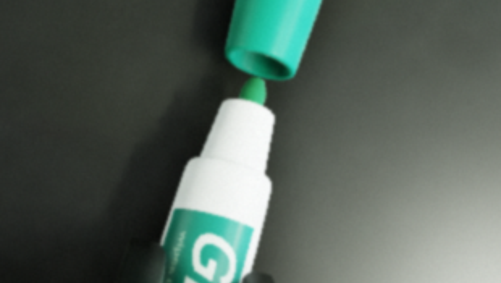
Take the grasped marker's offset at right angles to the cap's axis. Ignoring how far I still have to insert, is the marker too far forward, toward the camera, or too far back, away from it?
It's too far forward.
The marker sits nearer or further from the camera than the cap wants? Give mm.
Nearer, 2.4 mm.
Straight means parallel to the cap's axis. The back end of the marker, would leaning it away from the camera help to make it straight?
Yes
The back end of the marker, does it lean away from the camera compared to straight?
No
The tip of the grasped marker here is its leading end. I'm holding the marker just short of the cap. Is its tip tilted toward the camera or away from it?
Away from the camera.
